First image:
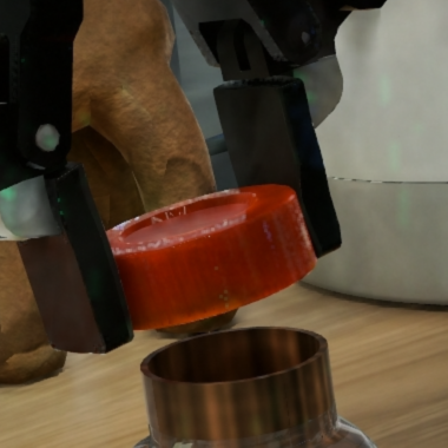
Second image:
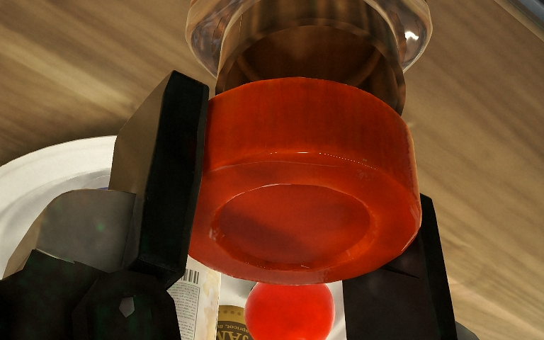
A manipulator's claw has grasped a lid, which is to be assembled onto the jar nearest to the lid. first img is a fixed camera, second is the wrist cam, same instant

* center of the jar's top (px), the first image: (233, 354)
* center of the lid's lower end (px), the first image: (209, 291)
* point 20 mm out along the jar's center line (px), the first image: (220, 256)
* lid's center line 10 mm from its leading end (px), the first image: (194, 244)
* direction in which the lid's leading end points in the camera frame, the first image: [0.29, 0.94, 0.15]
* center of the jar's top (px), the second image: (309, 101)
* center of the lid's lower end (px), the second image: (293, 160)
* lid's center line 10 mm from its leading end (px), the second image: (293, 205)
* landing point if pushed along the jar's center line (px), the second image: (293, 118)
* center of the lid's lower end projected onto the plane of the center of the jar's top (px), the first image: (217, 350)

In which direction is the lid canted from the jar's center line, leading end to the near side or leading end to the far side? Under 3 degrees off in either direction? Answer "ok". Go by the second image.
near side

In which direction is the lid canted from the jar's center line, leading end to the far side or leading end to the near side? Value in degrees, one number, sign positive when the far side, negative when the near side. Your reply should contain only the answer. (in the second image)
-8.9

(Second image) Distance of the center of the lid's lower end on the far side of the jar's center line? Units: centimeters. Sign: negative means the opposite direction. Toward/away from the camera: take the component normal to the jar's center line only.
0.41

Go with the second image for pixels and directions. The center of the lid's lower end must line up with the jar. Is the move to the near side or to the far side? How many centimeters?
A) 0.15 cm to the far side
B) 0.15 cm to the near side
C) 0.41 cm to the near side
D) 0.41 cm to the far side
C

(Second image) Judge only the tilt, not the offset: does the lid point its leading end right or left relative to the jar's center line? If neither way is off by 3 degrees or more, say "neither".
neither

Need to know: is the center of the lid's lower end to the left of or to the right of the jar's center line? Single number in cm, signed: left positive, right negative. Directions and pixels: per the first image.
0.30
